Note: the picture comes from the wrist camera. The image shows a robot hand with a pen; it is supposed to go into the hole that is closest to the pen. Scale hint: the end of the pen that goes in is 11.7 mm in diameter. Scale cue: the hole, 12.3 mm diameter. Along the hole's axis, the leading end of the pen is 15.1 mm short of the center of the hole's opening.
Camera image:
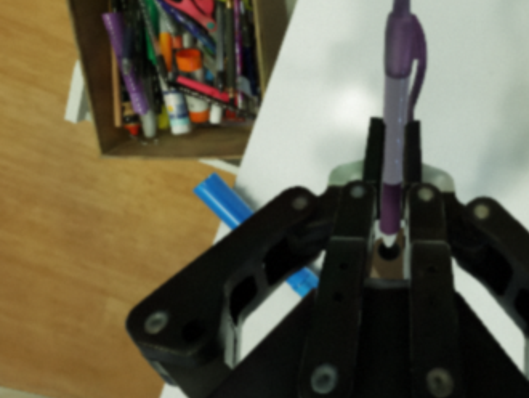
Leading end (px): (388, 243)
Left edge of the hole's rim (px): (378, 250)
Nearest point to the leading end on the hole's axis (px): (389, 235)
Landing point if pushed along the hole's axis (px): (388, 258)
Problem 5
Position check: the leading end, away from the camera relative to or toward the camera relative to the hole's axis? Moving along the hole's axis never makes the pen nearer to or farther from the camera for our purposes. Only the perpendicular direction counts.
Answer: Toward
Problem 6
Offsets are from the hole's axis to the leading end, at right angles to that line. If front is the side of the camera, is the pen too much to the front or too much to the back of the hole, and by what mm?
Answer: Too much to the front, 5 mm.
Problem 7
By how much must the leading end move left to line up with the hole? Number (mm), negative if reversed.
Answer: 0
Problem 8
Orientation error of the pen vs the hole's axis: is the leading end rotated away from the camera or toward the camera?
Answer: Toward
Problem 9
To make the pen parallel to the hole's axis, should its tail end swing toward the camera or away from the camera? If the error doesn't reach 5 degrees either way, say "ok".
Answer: ok
